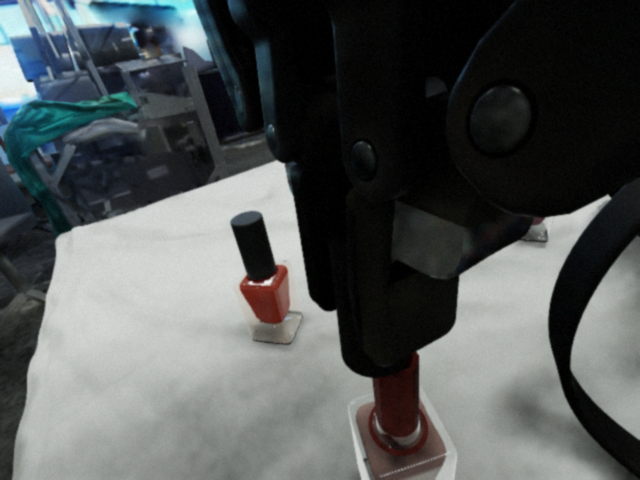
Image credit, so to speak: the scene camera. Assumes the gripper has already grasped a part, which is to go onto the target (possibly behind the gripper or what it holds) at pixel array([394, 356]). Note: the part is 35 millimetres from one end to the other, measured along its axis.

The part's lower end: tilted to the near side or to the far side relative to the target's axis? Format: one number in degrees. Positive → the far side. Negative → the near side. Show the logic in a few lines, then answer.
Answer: Lower end at (373, 351)
10 mm back along its center line: (372, 322)
If it were straight, that would be at (371, 324)
The difference has a component of 2.0 px to the far side
At about 3.01 px/mm, that's 2.0 / 3.01 = 0.7 mm
Its rear end leans asin(0.7 / 10) = 4° that way, so its lower end points to the near side
Answer: -4
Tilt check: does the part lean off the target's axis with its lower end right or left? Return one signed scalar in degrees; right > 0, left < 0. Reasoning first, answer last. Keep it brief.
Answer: Lower end at (373, 351)
10 mm back along its center line: (372, 322)
If it were straight, that would be at (371, 324)
The difference has a component of 1.2 px right
At about 4.11 px/mm, that's 1.2 / 4.11 = 0.3 mm
Its rear end leans asin(0.3 / 10) = 2° that way, so its lower end points left
Answer: -2
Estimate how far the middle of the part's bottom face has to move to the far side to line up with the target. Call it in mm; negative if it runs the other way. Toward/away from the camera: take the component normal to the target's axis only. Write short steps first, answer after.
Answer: Lower end at (373, 351), target at (394, 356)
Gap along the axis ≈ 3.4 mm
Pushed straight on, it lands at (374, 360)
Its miss has a component of 3.7 px to the near side
Scale that way ≈ 3.13 px/mm
Offset = 3.7 / 3.13 = 1.2 mm
Answer: 1.2
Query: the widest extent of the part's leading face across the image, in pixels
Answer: 66 px
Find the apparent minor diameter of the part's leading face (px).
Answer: 50 px
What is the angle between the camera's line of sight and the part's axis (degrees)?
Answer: 44 degrees
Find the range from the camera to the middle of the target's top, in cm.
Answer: 9.4 cm
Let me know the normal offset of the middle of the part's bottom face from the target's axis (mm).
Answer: 5.4 mm
